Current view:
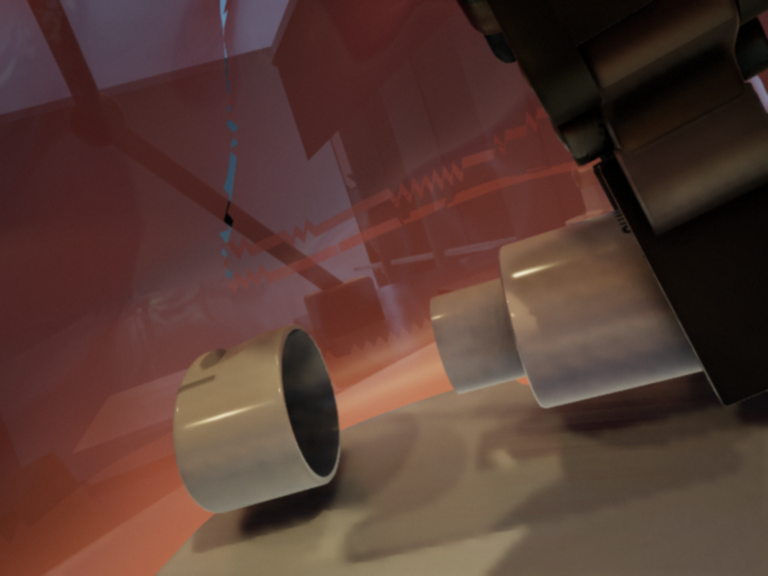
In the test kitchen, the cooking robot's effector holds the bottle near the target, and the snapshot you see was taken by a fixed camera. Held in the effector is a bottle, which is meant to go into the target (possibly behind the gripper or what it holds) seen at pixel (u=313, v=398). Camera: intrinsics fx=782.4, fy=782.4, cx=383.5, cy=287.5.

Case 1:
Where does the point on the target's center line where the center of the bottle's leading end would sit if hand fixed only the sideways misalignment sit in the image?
(449, 355)
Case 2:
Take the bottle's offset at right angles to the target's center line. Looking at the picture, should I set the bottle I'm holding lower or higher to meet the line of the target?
lower
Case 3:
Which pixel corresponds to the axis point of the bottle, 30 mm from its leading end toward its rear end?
(612, 299)
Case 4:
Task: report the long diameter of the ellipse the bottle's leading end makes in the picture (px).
100 px
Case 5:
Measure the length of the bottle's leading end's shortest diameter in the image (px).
18 px
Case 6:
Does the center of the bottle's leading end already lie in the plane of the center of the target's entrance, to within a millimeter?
no
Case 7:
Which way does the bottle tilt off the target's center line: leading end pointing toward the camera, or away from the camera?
away
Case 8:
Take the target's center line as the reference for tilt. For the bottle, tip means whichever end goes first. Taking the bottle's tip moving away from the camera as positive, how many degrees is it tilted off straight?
8.5°
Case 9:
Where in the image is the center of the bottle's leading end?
(446, 345)
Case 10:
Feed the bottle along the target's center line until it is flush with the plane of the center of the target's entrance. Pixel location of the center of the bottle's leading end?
(309, 387)
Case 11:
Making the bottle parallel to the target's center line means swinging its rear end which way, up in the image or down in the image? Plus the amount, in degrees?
up, 1.9 degrees
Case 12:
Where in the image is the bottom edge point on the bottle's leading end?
(460, 393)
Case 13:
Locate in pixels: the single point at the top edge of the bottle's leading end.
(432, 297)
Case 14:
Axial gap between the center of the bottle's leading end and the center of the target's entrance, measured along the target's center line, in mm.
26.2 mm
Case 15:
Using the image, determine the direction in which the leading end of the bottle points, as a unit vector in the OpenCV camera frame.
[-0.93, 0.28, 0.23]
